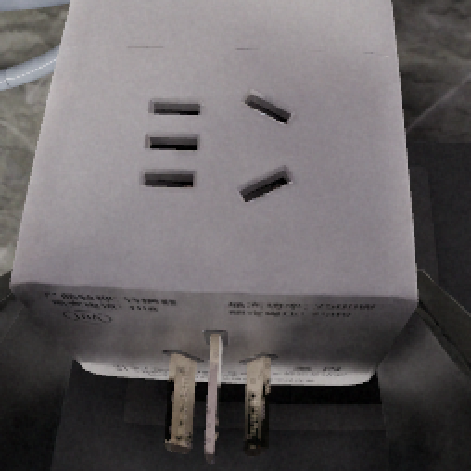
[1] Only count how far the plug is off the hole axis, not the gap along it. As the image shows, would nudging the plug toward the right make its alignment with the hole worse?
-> No
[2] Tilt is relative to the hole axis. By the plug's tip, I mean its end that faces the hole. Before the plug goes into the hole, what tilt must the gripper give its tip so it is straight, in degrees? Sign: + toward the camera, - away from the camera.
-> +6°
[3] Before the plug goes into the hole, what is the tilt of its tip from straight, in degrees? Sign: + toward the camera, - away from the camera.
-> -6°
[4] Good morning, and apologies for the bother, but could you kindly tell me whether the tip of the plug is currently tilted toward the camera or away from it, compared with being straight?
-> Away
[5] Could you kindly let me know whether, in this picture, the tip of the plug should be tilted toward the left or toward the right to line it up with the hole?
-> The tip should be tilted toward the right.
